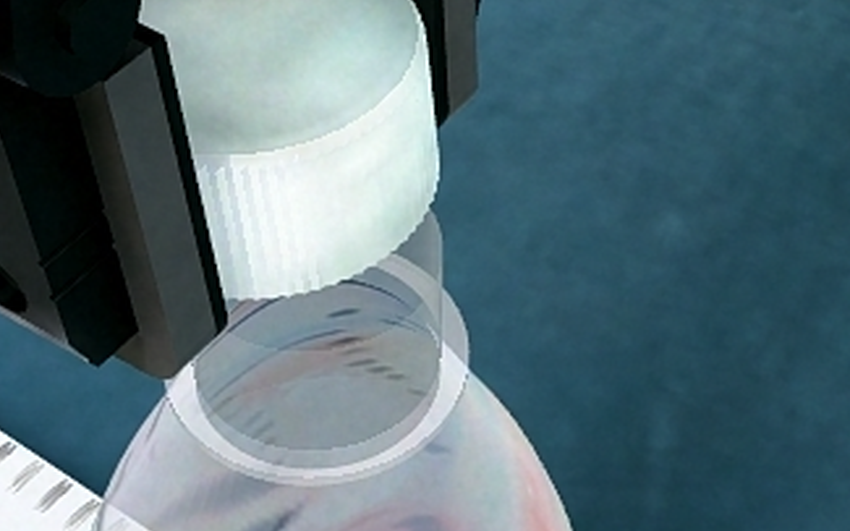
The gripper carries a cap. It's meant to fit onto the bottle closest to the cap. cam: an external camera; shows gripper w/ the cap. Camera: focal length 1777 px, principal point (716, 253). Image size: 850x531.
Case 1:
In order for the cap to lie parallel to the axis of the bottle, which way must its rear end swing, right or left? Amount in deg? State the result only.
4 deg right
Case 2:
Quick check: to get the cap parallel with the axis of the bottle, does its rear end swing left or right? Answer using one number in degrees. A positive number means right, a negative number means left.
+4
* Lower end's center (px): (269, 178)
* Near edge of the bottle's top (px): (328, 474)
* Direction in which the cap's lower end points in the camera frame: [-0.05, 0.69, 0.72]
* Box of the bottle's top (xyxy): [163, 238, 467, 473]
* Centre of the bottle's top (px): (317, 349)
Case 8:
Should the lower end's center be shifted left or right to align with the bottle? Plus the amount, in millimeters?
3 mm right
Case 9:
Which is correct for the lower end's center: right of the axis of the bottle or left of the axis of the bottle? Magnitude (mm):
3 mm left
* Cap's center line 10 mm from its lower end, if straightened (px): (263, 104)
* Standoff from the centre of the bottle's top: 24 mm
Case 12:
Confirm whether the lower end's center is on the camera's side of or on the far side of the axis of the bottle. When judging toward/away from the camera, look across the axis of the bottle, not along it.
Far side
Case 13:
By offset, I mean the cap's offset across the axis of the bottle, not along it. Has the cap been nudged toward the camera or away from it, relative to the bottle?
Away from it
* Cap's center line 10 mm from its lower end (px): (255, 100)
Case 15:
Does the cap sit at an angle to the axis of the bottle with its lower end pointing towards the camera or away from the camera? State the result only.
Towards
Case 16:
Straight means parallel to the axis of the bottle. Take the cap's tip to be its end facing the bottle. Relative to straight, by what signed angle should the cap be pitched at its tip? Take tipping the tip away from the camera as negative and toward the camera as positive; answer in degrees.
-4°
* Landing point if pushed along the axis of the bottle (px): (283, 331)
